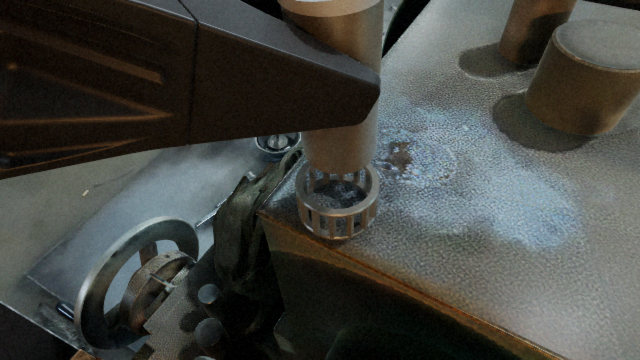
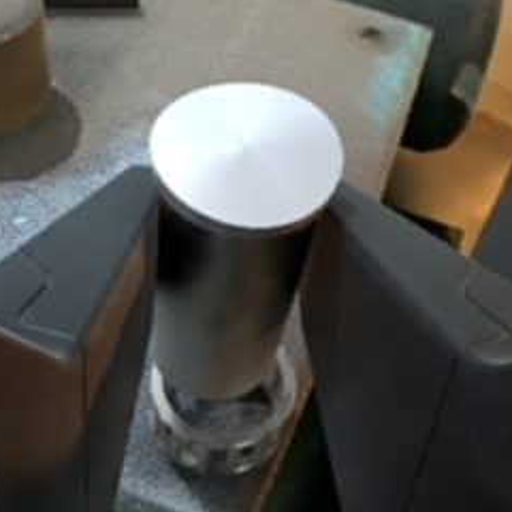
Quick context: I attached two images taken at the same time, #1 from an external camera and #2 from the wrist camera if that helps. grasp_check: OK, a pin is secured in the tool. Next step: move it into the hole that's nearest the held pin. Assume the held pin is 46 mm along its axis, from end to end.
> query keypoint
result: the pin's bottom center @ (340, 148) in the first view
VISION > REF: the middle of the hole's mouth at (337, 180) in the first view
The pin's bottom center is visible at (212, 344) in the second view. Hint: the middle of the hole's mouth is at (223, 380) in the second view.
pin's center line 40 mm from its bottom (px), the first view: (332, 3)
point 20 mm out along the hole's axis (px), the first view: (337, 129)
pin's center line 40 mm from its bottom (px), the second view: (241, 179)
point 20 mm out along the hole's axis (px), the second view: (233, 316)
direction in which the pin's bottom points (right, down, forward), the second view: [-0.03, 0.68, 0.73]
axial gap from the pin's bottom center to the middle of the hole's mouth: 11 mm
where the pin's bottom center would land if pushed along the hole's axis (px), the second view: (208, 377)
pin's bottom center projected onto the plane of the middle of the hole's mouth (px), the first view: (339, 174)
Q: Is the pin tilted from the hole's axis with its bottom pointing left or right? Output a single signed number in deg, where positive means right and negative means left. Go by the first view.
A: 2
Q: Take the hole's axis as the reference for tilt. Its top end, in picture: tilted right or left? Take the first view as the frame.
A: left
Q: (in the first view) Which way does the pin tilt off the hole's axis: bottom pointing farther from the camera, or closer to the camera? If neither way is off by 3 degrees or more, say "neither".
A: neither
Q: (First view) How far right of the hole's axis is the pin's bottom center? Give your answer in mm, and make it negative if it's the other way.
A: 1
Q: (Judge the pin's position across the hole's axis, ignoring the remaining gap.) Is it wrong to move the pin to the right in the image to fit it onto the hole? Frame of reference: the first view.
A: Yes
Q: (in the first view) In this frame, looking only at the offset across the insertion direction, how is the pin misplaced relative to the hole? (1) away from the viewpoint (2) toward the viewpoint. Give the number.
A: 1
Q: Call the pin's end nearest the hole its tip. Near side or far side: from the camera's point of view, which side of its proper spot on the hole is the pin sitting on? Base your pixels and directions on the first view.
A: Far side
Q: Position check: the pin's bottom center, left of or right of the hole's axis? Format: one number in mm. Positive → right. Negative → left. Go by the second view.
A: -3
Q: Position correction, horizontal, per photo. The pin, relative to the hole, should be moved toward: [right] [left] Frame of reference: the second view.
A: Right
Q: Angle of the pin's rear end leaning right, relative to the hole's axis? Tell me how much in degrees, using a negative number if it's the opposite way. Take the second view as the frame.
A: 1
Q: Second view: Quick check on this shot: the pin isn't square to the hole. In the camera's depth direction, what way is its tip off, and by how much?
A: Away from the camera, 2°
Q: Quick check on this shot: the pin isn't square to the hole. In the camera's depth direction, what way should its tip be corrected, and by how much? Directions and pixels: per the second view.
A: Toward the camera, 2°
